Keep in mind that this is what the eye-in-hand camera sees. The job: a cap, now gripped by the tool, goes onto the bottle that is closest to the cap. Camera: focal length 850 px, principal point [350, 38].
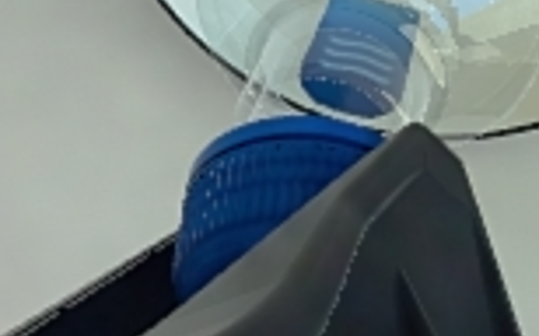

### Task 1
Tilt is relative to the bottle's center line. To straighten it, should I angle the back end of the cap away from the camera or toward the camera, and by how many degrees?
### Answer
Toward the camera, 9 degrees

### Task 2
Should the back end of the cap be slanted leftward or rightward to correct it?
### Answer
It should be slanted leftward.

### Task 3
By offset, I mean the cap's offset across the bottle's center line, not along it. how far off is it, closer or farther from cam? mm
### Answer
farther, 3 mm
